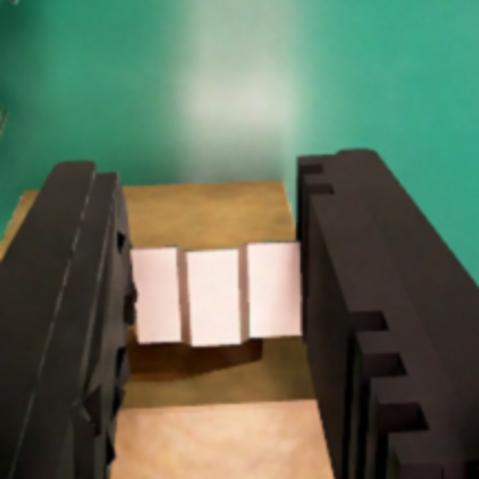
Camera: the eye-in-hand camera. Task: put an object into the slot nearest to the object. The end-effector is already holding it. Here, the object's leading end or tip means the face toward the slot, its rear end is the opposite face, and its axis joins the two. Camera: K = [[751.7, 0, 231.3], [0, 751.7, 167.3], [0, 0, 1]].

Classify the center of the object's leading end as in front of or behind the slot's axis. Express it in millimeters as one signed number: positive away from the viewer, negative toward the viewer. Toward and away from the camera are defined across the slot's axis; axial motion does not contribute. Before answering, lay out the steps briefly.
Leading end at [223, 335], slot at [156, 353]
Gap along the axis ≈ 4.3 mm
Pushed straight in, it lands at [224, 371]
Its miss has a component of 22.5 px toward the viewer
Scale that way ≈ 6.38 px/mm
Offset = 22.5 / 6.38 = 3.5 mm
=> -3.5
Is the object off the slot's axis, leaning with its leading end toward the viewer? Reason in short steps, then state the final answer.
If it were straight, the object would be seen about 53° from end-on
It's seen about 55° from end-on
Its rear end leans 55 - 53 = 2° away from the viewer, so its leading end points toward the viewer
=> yes
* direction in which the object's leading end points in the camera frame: [0.03, 0.92, 0.38]
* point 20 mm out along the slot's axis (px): [143, 176]
